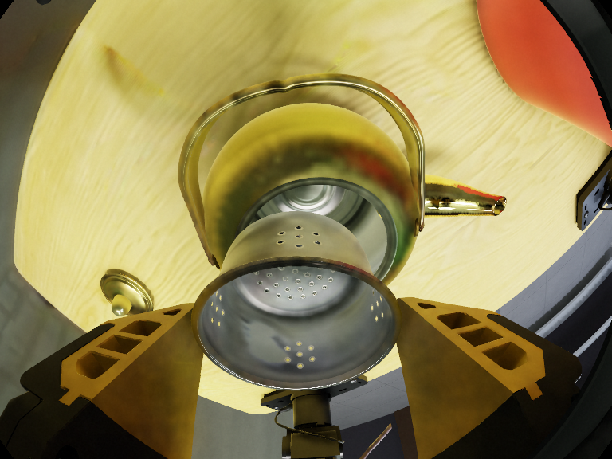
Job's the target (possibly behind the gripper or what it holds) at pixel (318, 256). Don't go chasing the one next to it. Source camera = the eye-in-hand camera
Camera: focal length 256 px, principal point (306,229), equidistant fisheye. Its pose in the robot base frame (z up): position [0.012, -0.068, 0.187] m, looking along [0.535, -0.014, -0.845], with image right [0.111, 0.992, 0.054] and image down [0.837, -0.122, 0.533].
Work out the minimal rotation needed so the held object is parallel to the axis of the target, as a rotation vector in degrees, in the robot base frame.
[0, 4, 0]
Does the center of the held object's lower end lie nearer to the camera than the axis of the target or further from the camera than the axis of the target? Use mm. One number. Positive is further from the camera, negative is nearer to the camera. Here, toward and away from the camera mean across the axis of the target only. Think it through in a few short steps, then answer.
Leading end at (296,270), target at (318,256)
Gap along the axis ≈ 5.0 mm
Pushed straight in, it lands at (295,263)
Its miss has a component of 5.4 px further from the camera
Scale that way ≈ 1.61 px/mm
Offset = 5.4 / 1.61 = 3.4 mm
Final answer: +3.4
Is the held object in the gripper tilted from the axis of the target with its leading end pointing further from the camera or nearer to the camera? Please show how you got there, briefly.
If it were straight, the held object would be seen about 41° from end-on
It's seen about 38° from end-on
Its tail end leans 41 - 38 = 3° nearer to the camera, so its leading end points further from the camera
Final answer: further
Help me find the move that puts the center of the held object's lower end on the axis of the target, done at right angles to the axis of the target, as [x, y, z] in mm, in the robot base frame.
[-2.9, 11.4, 0.0]
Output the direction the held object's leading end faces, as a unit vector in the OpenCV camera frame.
[-0.05, -0.48, 0.88]
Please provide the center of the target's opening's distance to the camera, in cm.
12.3 cm
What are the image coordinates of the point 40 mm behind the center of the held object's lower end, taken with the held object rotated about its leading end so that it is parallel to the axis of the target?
(298,342)
